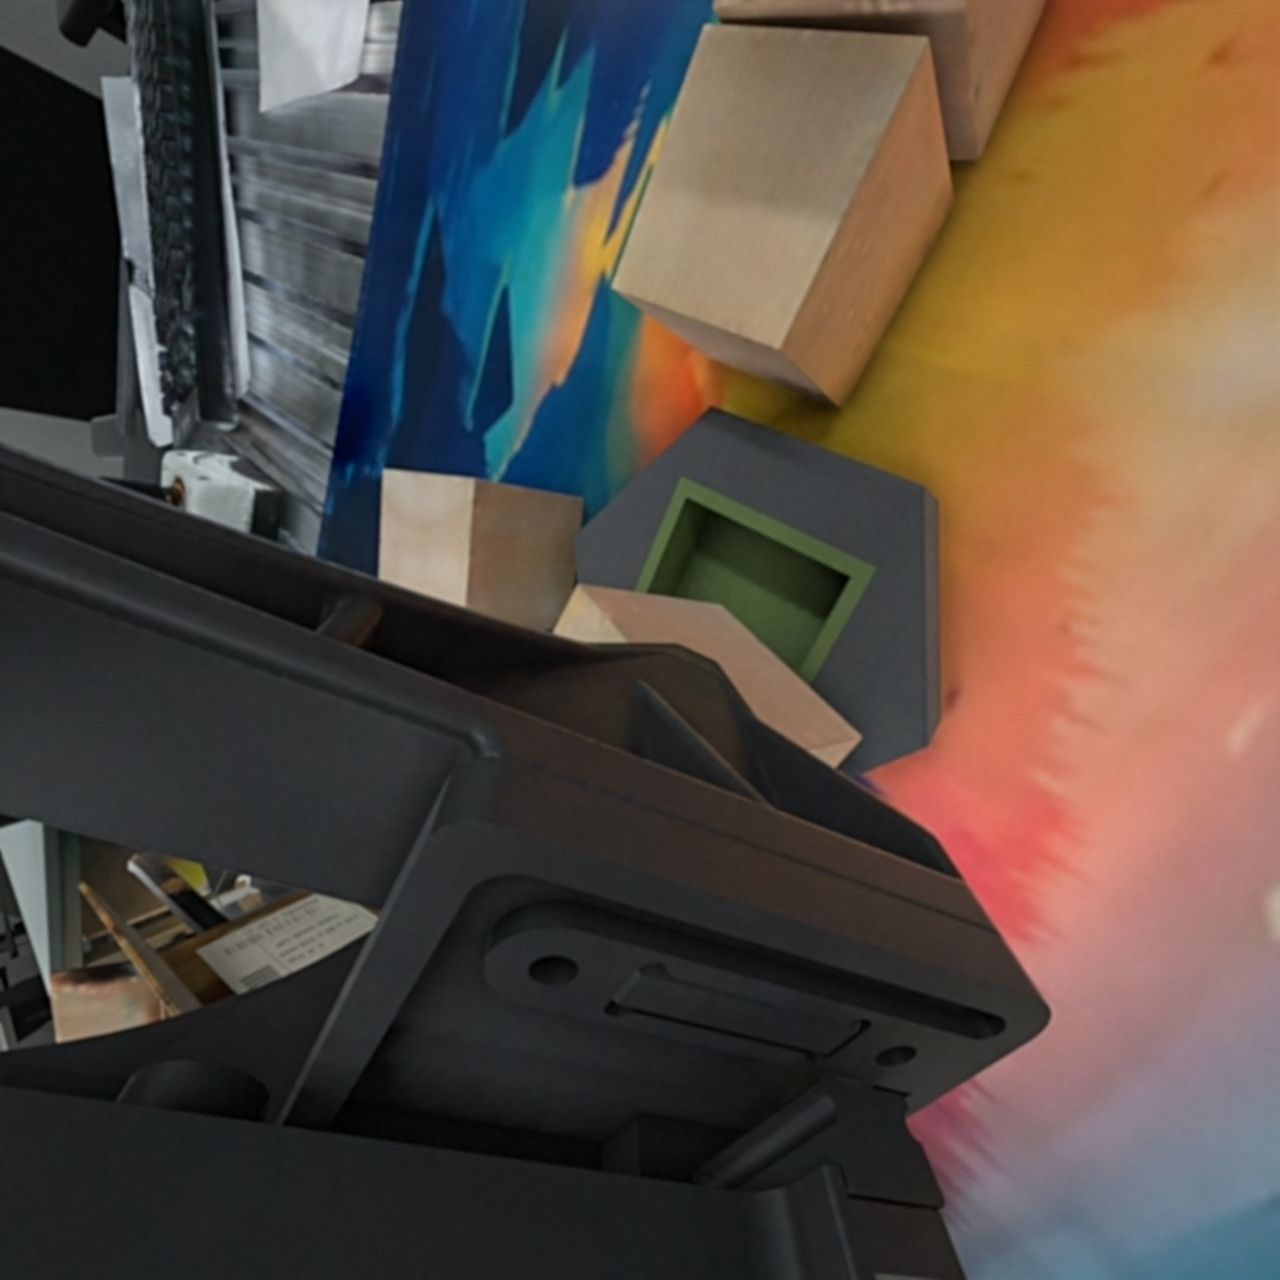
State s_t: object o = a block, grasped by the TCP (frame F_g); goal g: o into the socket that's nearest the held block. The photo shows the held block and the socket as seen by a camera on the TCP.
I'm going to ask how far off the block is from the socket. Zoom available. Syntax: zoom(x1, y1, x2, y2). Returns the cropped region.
zoom(420, 410, 1160, 1150)
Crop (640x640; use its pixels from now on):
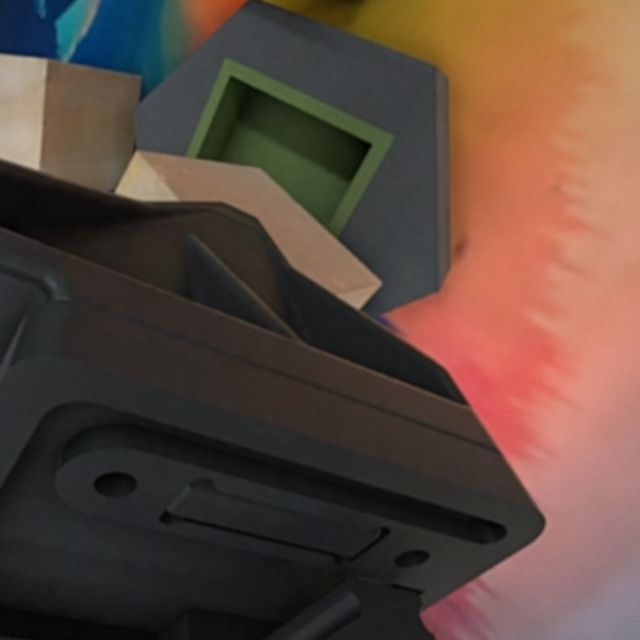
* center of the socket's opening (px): (258, 184)
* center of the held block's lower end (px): (265, 284)
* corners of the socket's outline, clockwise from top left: (230, 74), (373, 144), (288, 297), (172, 214)
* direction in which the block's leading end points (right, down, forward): [0.69, 0.04, 0.72]
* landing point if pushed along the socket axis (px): (275, 279)
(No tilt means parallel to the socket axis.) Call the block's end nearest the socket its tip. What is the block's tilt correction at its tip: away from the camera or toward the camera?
The tip needs 6° away from the camera.
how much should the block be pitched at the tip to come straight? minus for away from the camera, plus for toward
-6°
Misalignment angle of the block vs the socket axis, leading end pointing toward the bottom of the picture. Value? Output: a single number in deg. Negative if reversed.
10
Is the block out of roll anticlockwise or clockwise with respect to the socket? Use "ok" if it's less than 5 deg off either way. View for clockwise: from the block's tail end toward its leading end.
clockwise
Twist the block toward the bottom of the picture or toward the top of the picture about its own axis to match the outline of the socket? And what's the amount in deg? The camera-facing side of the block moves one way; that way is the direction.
up, 9 deg
